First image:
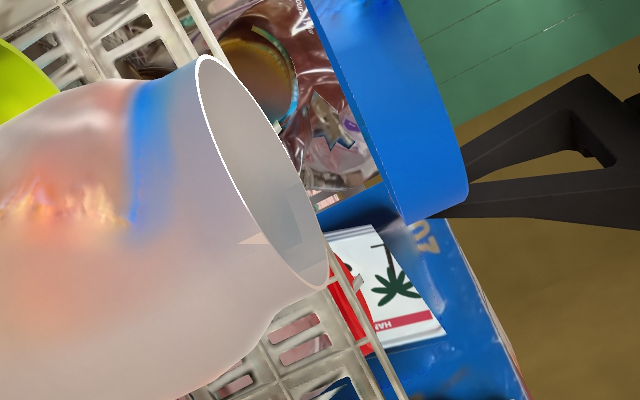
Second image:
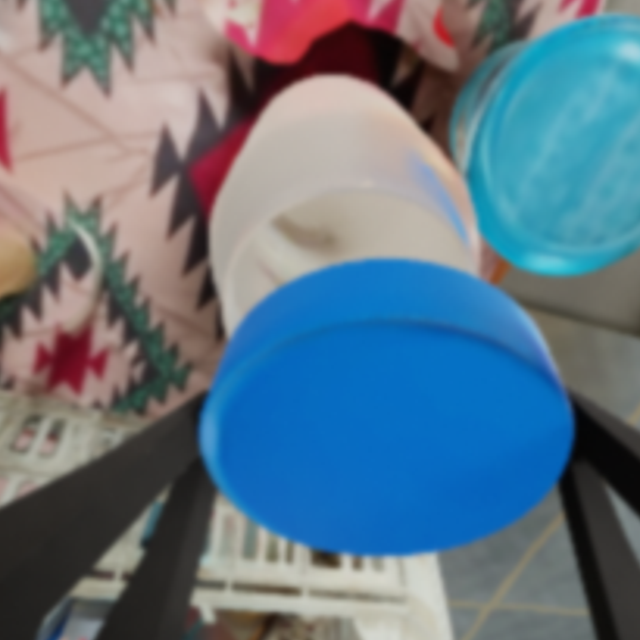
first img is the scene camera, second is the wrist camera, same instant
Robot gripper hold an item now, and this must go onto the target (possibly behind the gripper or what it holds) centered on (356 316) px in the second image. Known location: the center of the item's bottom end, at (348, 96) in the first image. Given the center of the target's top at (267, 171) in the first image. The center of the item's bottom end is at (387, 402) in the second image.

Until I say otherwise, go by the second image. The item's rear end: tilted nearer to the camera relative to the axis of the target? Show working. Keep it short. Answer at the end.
Leading end at (387, 402)
10 mm back along its center line: (387, 434)
If it were straight, that would be at (392, 431)
The difference has a component of 2.4 px further from the camera
At about 3.26 px/mm, that's 2.4 / 3.26 = 0.7 mm
Its rear end leans asin(0.7 / 10) = 4° that way, so its leading end points nearer to the camera
Answer: No

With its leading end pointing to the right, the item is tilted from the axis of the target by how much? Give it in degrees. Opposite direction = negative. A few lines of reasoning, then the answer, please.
Leading end at (387, 402)
10 mm back along its center line: (387, 434)
If it were straight, that would be at (392, 431)
The difference has a component of 5.1 px to the left
At about 4.48 px/mm, that's 5.1 / 4.48 = 1.1 mm
Its rear end leans asin(1.1 / 10) = 6° that way, so its leading end points to the right
Answer: 6

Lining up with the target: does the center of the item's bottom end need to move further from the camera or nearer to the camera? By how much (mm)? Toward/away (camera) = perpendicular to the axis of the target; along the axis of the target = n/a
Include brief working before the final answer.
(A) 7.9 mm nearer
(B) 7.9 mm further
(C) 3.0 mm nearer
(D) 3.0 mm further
The second image: leading end at (387, 402), target at (356, 316)
The first image: leading end at (348, 96), target at (267, 171)
Let g be the gap along the axis, d the offset away from the second image's camera, and s the offset to the right in the second image
s ≈ 4.4 mm
In the second image it looks 21.4 mm out along the axis: 0.51 g + 0.86 d - 0.03 s = 21.4
In the first image it looks 29.1 mm out along the axis: 0.97 g + 0.2 d - 0.13 s = 29.1
Solving: g = 29.0 mm, d = 7.9 mm
Answer: A
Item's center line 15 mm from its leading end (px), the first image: (398, 73)
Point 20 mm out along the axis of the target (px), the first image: (331, 138)
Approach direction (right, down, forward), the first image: [-0.88, 0.44, 0.19]
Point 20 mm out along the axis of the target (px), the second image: (361, 357)
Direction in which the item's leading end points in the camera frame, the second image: [-0.02, -0.61, 0.79]
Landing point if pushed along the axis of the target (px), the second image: (375, 336)
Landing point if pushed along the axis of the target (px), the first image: (257, 144)
